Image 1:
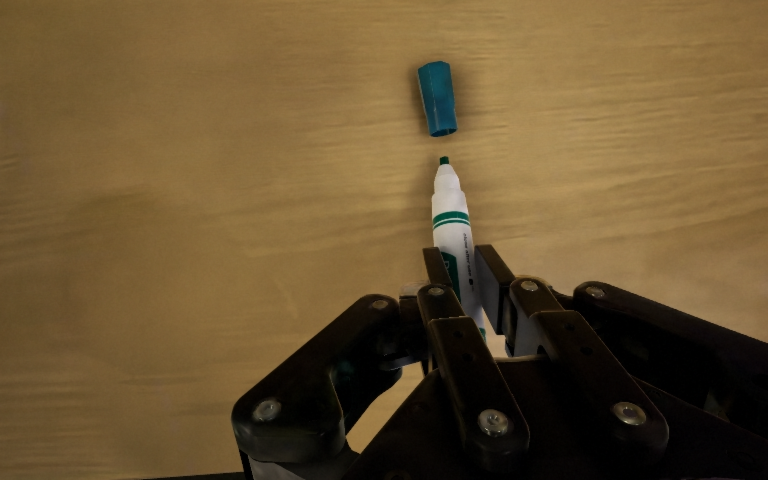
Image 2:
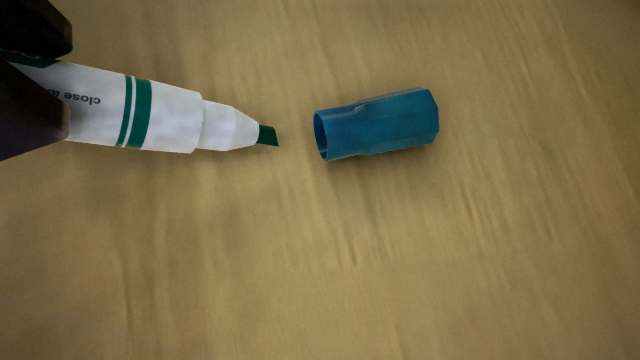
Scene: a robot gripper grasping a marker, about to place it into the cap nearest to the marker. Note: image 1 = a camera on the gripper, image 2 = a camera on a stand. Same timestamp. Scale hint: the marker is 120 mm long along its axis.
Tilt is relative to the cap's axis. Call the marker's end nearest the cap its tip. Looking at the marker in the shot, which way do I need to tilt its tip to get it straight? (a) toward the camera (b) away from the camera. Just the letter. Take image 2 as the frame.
a
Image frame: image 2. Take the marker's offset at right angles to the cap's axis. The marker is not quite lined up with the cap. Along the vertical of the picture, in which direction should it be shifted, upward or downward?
Downward
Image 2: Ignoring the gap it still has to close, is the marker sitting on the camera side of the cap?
No
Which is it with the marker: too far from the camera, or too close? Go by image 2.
Too far from the camera, 1 mm.
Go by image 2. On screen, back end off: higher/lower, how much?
Higher, 19°
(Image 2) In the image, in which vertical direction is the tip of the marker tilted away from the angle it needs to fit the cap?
Down
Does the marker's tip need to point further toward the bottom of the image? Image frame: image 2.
No
